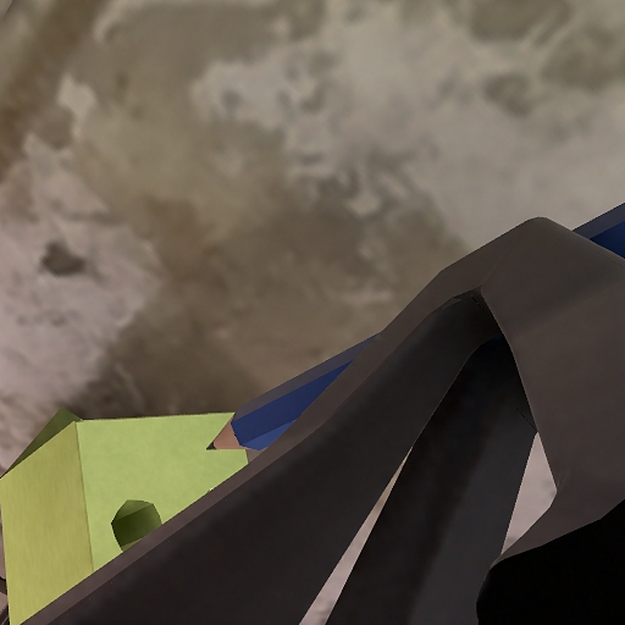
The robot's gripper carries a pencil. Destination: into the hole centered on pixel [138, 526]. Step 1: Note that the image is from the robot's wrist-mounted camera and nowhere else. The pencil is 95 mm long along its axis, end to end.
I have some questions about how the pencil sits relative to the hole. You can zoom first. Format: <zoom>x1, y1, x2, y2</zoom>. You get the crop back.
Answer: <zoom>10, 265, 370, 625</zoom>
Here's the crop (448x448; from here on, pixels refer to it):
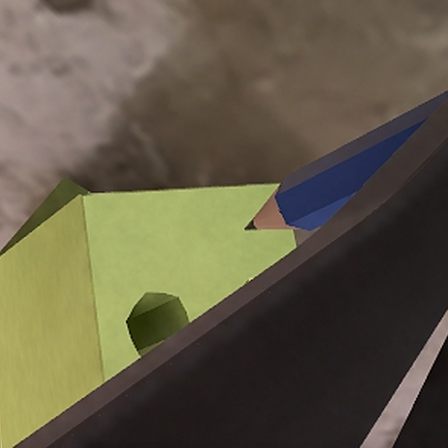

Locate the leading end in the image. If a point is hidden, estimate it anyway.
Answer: x=245, y=229

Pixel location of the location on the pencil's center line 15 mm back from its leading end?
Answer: x=318, y=193

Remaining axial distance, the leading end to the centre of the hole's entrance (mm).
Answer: 32.6 mm

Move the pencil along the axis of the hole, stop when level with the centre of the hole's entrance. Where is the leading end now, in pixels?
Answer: x=139, y=284

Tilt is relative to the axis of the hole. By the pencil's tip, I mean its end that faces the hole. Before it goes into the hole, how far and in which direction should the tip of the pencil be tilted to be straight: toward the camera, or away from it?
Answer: 5.6° away from the camera

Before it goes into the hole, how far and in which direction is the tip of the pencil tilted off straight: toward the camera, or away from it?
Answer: 5.6° toward the camera

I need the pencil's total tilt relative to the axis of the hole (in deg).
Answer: 5.6
